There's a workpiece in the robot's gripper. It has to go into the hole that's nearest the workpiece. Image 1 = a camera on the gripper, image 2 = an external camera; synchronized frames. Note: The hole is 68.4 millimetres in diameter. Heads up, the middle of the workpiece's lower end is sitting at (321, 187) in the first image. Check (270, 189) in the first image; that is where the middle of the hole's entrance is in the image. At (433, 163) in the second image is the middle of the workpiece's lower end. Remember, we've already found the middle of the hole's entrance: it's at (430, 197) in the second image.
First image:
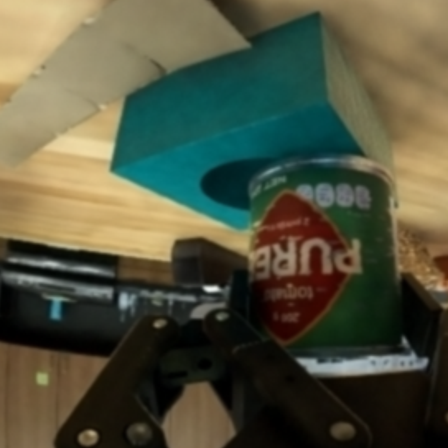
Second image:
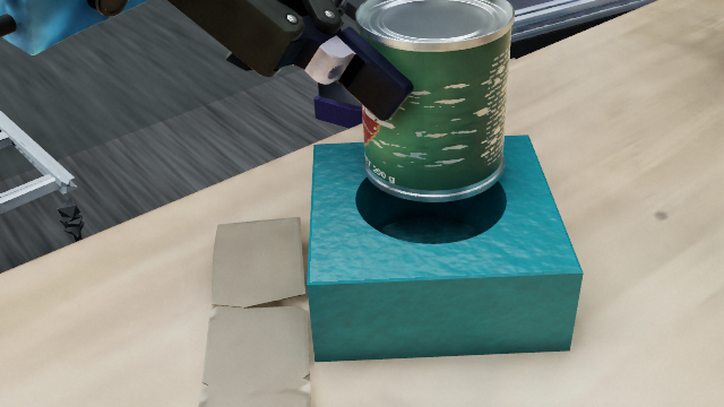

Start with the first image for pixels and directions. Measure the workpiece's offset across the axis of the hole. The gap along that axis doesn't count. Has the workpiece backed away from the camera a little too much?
No
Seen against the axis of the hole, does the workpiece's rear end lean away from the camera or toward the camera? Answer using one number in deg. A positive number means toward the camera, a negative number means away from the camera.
1
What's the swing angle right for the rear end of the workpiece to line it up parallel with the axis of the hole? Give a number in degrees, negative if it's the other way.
-1
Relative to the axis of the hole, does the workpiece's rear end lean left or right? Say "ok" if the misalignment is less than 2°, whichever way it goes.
ok
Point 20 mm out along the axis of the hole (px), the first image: (269, 229)
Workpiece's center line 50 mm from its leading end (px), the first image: (324, 295)
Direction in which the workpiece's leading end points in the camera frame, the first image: [0.03, -0.95, 0.32]
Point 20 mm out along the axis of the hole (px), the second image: (431, 160)
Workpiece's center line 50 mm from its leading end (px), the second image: (433, 67)
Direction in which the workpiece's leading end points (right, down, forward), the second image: [0.05, 0.82, 0.57]
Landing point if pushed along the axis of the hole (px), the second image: (433, 166)
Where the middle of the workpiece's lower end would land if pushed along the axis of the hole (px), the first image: (320, 183)
